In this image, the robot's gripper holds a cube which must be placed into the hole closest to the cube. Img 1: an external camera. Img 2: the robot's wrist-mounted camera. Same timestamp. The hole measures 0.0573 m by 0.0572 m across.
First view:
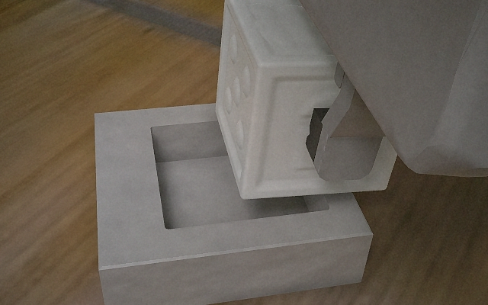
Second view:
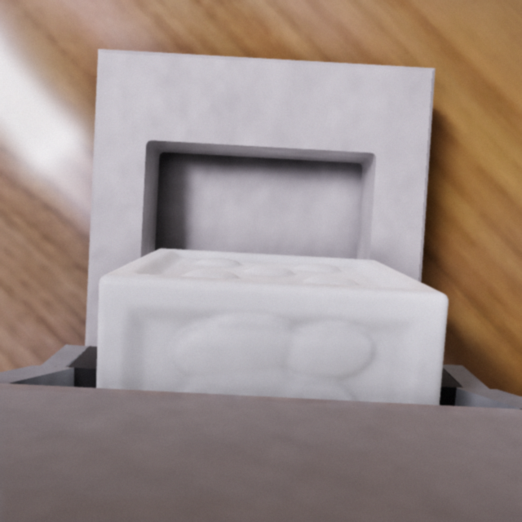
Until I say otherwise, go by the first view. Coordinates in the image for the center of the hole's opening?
(233, 165)

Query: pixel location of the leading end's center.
(295, 149)

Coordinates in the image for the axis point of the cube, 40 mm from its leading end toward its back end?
(313, 56)

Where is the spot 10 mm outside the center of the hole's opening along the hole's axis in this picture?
(234, 144)

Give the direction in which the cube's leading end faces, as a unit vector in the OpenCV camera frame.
[-0.10, 0.78, 0.61]

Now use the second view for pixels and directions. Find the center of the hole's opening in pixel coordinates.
(255, 261)

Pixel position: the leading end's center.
(261, 361)

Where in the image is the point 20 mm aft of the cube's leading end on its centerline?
(262, 387)

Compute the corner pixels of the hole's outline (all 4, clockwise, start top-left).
(146, 140), (376, 153), (362, 381), (135, 369)

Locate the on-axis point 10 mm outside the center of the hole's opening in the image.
(254, 263)

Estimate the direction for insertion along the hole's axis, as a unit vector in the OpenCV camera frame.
[0.00, -0.04, 1.00]

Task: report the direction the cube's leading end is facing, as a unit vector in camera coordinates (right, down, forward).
[-0.01, -0.10, 0.99]

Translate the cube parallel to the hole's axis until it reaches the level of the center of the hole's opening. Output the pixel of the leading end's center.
(261, 359)

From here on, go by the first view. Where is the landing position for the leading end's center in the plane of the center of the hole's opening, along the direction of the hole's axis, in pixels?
(294, 153)

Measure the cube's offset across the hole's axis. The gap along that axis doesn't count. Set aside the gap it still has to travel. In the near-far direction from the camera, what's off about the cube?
It's too far from the camera.

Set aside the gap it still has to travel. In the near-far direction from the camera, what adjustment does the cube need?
Move it nearer the camera.

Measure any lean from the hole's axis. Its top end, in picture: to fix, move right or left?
left

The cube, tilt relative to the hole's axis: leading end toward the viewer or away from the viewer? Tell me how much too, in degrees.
toward, 2 degrees

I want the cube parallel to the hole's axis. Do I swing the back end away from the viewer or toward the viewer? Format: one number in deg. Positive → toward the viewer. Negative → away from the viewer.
2

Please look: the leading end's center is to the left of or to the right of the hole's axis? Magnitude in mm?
right, 23 mm

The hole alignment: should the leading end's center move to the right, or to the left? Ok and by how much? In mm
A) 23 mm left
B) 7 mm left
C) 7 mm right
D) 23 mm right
A

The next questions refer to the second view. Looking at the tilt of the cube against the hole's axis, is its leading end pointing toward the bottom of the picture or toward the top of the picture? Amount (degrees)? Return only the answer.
up, 4 degrees
